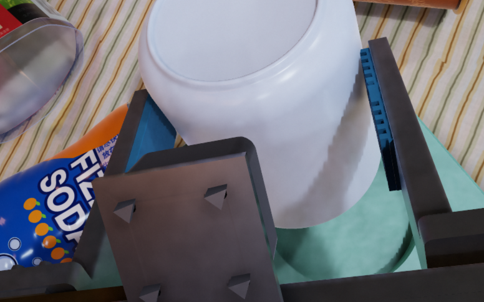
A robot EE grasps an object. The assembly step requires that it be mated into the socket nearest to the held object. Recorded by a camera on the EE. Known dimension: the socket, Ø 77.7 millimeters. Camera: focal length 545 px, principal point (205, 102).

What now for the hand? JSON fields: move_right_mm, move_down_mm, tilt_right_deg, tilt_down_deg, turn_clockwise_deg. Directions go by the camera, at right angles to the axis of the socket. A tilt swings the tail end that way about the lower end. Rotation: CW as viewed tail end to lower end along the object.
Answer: {"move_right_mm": 22.0, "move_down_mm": 21.8, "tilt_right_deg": 12, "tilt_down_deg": 16, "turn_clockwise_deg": 0}

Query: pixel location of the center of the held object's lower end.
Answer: (294, 149)

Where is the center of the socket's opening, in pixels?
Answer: (340, 205)

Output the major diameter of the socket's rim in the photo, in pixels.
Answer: 164

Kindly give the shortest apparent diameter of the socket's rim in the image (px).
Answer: 154

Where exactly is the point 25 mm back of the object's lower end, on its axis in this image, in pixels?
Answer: (282, 122)

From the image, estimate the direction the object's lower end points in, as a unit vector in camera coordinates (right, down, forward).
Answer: [0.34, 0.52, 0.78]

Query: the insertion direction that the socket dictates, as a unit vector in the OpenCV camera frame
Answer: [0.14, 0.28, 0.95]

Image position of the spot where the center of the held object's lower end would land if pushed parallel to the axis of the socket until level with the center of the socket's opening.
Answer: (293, 162)
